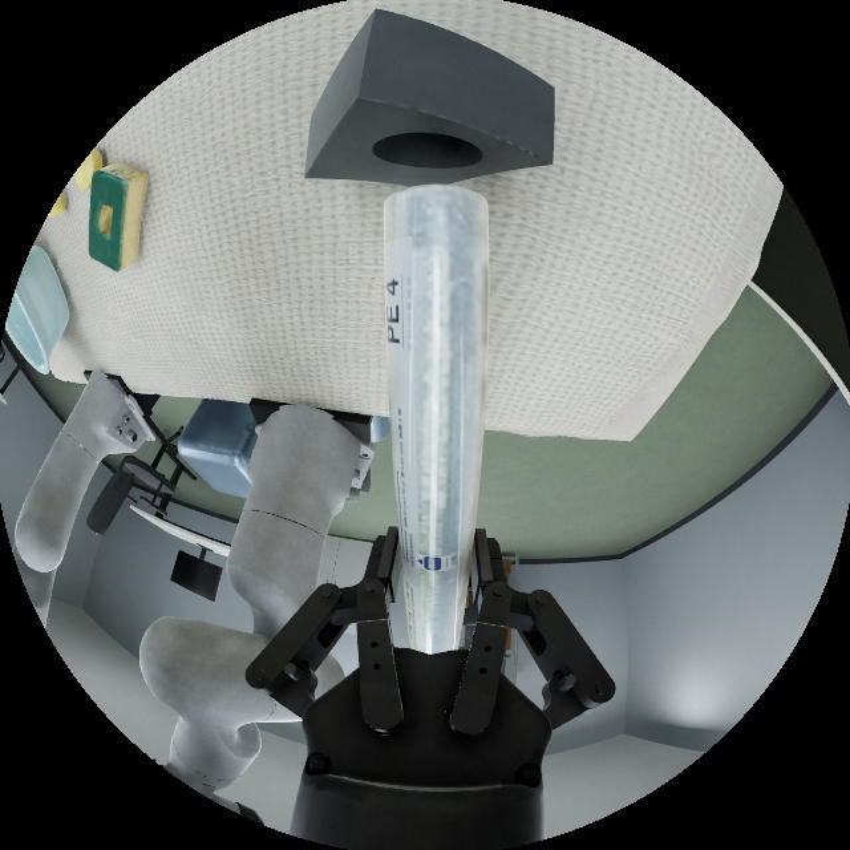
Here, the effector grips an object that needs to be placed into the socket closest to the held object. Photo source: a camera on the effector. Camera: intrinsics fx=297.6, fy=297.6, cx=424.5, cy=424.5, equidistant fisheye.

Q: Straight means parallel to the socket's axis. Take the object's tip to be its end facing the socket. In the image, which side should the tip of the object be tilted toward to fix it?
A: Right
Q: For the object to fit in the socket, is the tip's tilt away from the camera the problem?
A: Yes
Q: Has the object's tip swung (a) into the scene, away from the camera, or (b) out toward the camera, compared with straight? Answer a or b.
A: a
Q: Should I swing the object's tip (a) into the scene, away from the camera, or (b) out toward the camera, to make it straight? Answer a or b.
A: b
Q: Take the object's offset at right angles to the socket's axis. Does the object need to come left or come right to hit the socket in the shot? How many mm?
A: Left, 4.5 mm
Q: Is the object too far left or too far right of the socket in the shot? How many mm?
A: Right, 4.5 mm
